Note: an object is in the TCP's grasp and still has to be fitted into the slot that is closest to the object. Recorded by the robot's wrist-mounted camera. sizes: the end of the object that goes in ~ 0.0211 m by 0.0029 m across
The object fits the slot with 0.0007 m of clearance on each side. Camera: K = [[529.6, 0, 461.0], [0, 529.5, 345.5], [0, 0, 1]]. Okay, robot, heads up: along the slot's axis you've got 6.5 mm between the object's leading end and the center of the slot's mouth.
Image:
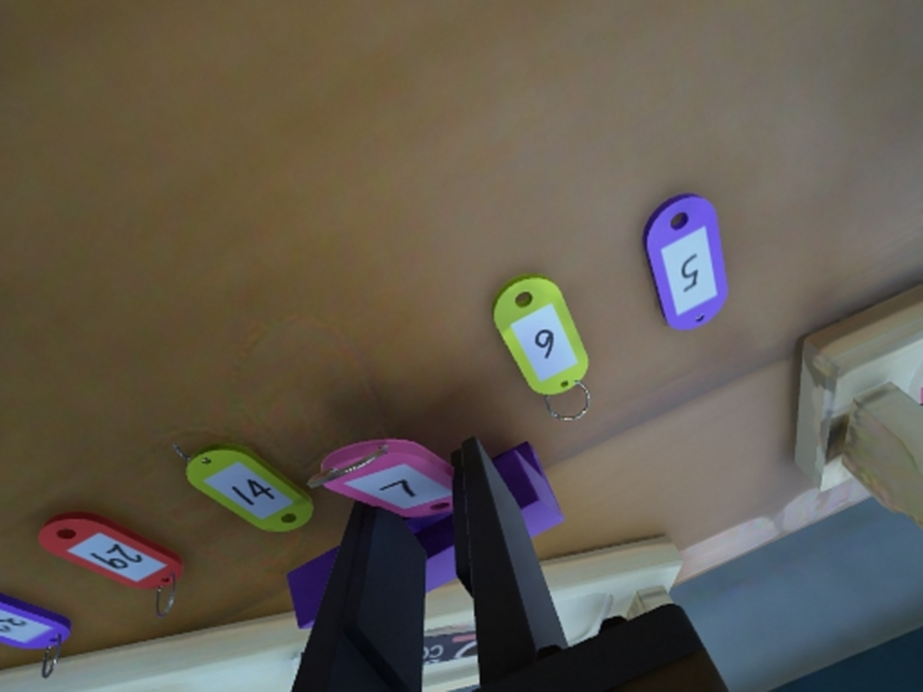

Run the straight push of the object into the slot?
Not yet. Swing the object's rear end 3.3° toward the camera, pivoting on its leading end. Turn it 12.1° counterclockwise, as seen from its rear end. Move the object 2.5 mm down in the image and 4.7 mm away from the camera. Then push it straight in.
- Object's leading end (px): (448, 505)
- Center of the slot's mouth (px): (438, 511)
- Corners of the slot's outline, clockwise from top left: (400, 523), (471, 485), (477, 499), (406, 538)
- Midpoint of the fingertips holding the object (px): (438, 503)
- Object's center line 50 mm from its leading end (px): (346, 452)
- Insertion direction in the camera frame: [0.32, 0.40, 0.86]
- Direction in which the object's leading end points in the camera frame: [0.36, 0.44, 0.82]
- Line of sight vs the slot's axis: 22.3°
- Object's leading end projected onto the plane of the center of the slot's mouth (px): (456, 508)
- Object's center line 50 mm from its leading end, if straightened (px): (354, 465)
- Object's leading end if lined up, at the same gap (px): (429, 508)
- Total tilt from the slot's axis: 3.7°
